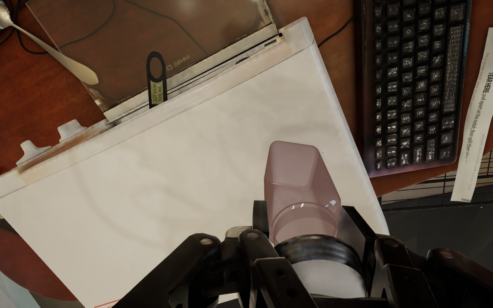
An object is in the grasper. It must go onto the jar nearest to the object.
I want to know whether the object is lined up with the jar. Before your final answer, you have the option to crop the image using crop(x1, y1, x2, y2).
crop(190, 118, 380, 308)
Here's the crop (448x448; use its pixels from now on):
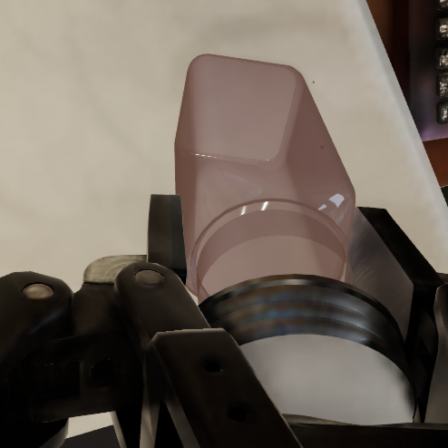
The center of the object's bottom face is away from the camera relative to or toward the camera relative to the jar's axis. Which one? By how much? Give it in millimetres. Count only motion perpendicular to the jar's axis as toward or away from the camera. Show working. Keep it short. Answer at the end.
Leading end at (285, 356), jar at (278, 302)
Gap along the axis ≈ 27.8 mm
Pushed straight on, it lands at (271, 267)
Its miss has a component of 36.3 px toward the camera
Scale that way ≈ 3.54 px/mm
Offset = 36.3 / 3.54 = 10.3 mm
=> 10.3 mm toward
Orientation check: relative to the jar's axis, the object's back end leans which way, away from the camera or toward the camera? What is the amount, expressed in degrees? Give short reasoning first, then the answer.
If it were straight, the object would be seen about 44° from end-on
It's seen about 51° from end-on
Its back end leans 51 - 44 = 7° away from the camera, so its leading end points toward the camera
=> 7 deg away
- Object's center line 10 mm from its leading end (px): (292, 402)
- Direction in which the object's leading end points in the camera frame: [0.06, -0.51, 0.86]
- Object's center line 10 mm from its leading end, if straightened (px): (291, 397)
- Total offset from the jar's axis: 10.2 mm
